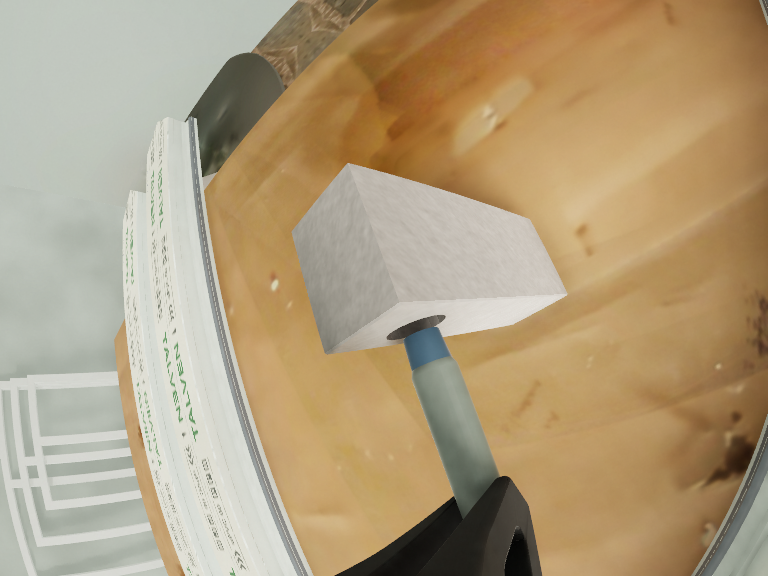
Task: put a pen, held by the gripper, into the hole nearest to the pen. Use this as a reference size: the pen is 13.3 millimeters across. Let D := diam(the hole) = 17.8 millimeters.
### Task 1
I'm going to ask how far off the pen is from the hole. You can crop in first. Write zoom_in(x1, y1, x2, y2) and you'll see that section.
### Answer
zoom_in(300, 240, 580, 520)
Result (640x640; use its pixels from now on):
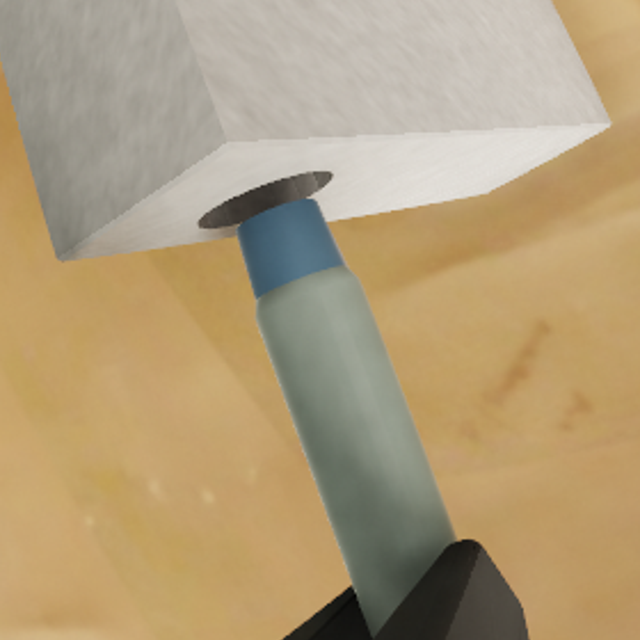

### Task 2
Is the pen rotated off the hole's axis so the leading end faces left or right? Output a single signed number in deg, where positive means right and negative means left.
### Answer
0

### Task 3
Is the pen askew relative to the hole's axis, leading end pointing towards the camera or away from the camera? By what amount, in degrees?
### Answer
Away, 2°

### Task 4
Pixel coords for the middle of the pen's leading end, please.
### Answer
(276, 217)

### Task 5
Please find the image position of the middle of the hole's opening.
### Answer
(265, 201)

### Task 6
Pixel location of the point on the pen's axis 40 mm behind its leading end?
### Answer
(390, 523)

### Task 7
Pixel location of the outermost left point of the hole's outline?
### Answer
(197, 226)

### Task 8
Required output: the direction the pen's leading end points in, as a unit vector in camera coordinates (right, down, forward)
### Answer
[-0.32, -0.88, 0.36]

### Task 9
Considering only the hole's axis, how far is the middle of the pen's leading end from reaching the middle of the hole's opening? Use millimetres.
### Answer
2 mm

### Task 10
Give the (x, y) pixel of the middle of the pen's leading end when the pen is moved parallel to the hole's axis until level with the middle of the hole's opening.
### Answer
(269, 199)

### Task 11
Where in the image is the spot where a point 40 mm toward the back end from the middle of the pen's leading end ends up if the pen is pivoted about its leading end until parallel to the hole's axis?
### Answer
(387, 523)
